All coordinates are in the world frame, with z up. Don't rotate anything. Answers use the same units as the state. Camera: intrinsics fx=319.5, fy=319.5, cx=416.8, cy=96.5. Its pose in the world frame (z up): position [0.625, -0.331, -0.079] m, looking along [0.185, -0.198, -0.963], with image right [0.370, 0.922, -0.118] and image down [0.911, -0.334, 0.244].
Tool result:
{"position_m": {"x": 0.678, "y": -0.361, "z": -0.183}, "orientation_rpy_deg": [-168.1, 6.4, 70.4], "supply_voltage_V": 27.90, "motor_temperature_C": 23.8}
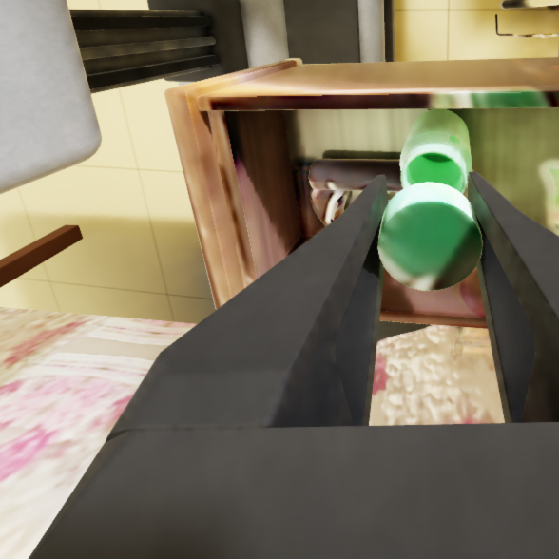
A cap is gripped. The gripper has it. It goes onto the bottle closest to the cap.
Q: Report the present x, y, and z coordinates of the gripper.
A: {"x": 0.678, "y": -0.361, "z": -0.183}
